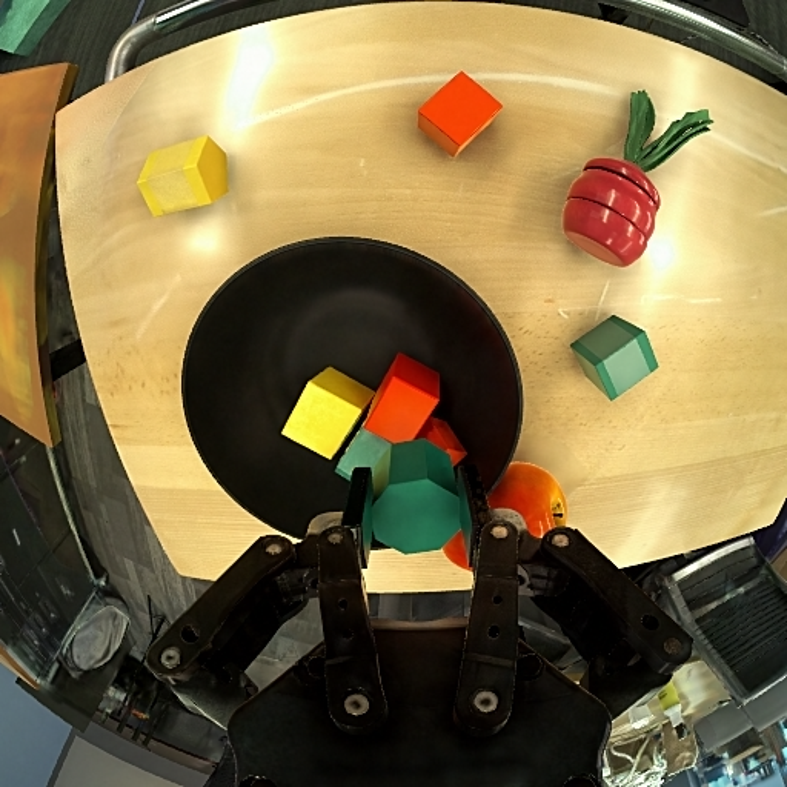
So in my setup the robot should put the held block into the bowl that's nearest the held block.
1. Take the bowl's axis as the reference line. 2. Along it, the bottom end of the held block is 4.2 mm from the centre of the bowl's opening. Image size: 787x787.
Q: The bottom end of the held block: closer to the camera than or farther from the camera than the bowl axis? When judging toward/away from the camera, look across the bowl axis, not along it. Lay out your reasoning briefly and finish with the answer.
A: Leading end at [414, 473], bowl at [342, 425]
Gap along the axis ≈ 4.2 mm
Pushed straight in, it lands at [414, 468]
Its miss has a component of 34.1 px farther from the camera
Scale that way ≈ 1.75 px/mm
Offset = 34.1 / 1.75 = 19.5 mm
Answer: Farther

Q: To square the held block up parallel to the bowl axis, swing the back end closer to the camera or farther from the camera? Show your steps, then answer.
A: If it were straight, the held block would be seen about 36° from end-on
It's seen about 31° from end-on
Its back end leans 36 - 31 = 5° closer to the camera, so its leading end points farther from the camera
Answer: Farther

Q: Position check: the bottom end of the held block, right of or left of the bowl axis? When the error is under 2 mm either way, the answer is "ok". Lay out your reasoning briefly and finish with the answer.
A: Leading end at [414, 473], bowl at [342, 425]
Gap along the axis ≈ 4.2 mm
Pushed straight in, it lands at [414, 468]
Its miss has a component of 77.6 px right
Scale that way ≈ 2.08 px/mm
Offset = 77.6 / 2.08 = 37.3 mm
Answer: Right

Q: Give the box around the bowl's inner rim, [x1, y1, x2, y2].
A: [184, 243, 517, 548]

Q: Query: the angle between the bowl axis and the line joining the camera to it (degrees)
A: 30°

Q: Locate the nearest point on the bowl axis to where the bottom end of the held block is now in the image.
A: [340, 429]
